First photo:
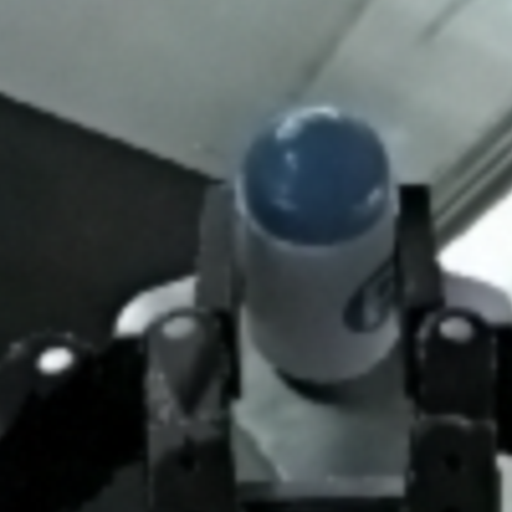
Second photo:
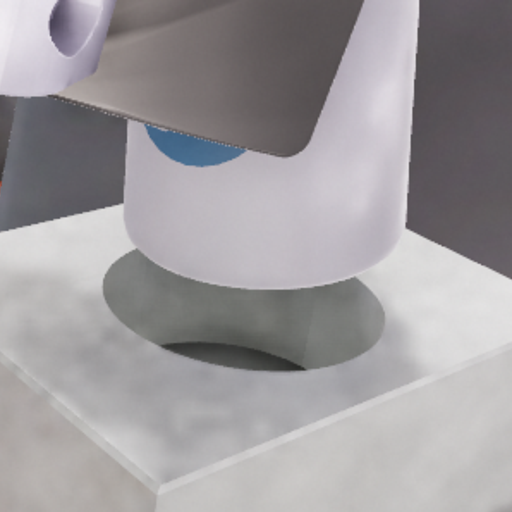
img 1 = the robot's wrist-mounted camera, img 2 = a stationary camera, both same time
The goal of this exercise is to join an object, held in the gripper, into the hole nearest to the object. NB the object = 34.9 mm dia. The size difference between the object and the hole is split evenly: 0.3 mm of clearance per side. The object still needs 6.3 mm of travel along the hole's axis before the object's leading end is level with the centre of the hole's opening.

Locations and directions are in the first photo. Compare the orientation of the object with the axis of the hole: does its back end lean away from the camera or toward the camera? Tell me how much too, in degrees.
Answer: 6° toward

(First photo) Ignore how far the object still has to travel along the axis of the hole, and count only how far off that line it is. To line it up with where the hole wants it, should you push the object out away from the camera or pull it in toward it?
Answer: Pull in

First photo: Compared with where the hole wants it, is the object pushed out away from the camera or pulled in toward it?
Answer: Pushed out

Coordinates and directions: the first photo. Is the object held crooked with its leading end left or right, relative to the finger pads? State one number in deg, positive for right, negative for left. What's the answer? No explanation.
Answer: +1

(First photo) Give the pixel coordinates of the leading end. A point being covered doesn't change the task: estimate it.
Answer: (323, 315)

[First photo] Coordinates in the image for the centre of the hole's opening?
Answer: (346, 339)

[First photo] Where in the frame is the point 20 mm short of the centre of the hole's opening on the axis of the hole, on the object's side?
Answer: (346, 282)

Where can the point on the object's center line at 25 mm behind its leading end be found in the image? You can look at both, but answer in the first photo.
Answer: (320, 250)

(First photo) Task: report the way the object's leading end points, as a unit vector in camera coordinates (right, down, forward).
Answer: [0.00, 0.62, 0.79]

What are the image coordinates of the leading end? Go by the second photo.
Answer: (260, 235)

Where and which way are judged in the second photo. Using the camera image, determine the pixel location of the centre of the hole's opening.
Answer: (242, 296)

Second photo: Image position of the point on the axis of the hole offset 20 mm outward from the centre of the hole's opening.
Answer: (267, 145)

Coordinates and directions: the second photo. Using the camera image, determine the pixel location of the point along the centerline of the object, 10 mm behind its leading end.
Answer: (264, 160)

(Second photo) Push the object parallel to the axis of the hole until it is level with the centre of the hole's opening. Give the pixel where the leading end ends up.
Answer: (252, 279)

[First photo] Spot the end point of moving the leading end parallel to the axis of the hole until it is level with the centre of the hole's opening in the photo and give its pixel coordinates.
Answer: (324, 332)
